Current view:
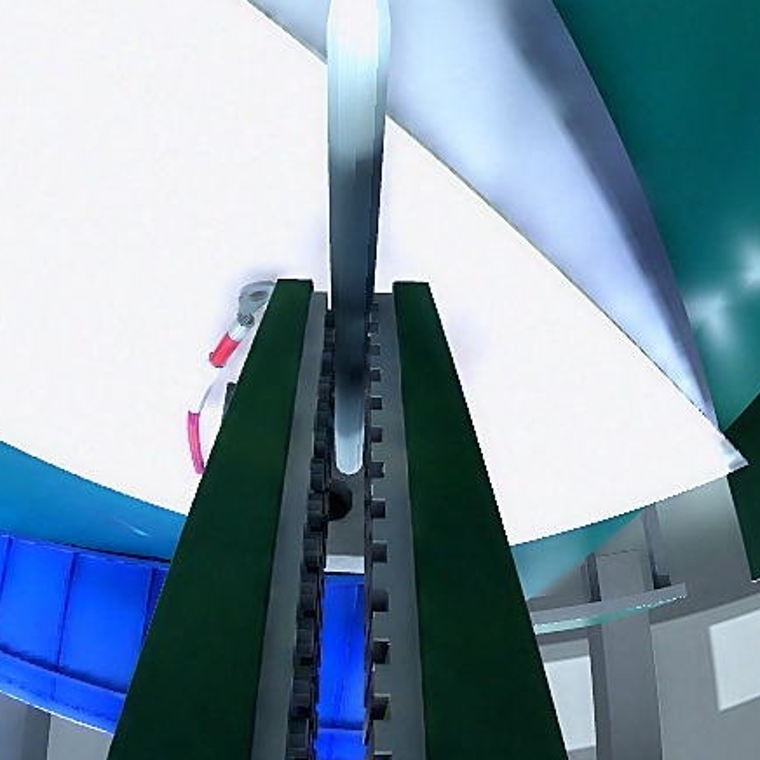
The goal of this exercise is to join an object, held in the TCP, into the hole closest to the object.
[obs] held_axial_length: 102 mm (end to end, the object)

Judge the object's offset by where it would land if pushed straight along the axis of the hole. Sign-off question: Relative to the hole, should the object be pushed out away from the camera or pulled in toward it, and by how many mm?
In toward the camera, 4.2 mm
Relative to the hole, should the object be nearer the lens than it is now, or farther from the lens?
Nearer
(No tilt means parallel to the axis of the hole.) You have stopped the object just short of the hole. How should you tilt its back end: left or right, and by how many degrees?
Right, 7.1°
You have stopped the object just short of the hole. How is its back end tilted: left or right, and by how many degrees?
Left, 7.1°
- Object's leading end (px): (349, 464)
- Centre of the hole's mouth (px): (328, 498)
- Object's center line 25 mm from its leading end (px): (350, 412)
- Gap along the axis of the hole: 14.8 mm
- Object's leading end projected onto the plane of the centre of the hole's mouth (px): (340, 485)
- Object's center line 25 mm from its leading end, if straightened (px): (368, 414)
